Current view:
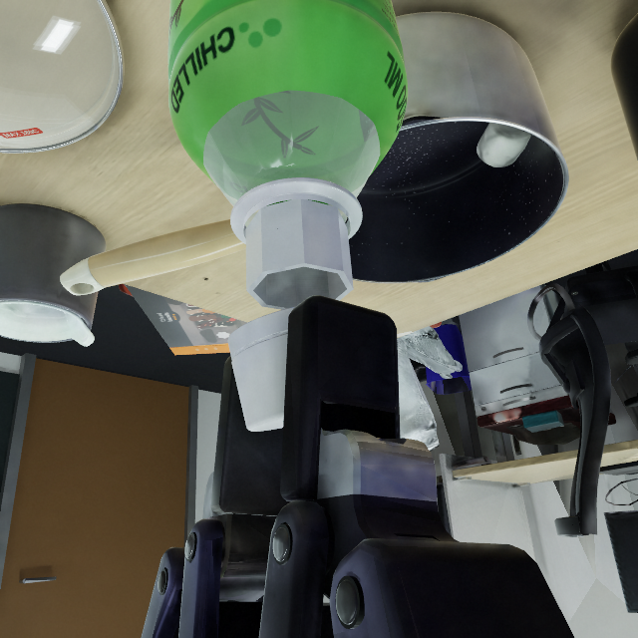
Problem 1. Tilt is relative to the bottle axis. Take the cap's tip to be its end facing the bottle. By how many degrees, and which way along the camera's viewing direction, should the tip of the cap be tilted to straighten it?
8° away from the camera
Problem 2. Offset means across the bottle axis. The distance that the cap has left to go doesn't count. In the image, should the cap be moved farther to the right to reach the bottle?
Yes
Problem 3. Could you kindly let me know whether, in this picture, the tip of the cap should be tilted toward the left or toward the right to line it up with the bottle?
The tip should be tilted toward the right.
